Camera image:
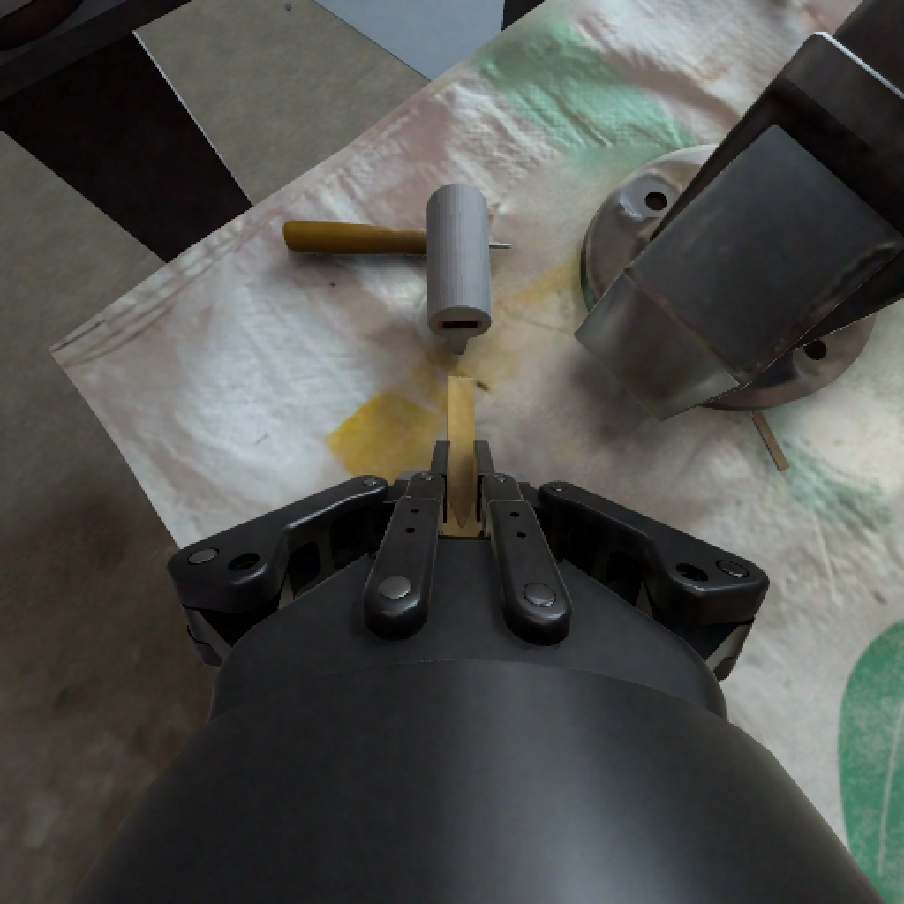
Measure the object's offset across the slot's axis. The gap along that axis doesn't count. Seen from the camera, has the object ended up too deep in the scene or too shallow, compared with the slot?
Too deep
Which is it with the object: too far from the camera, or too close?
Too far from the camera, 9.4 mm.
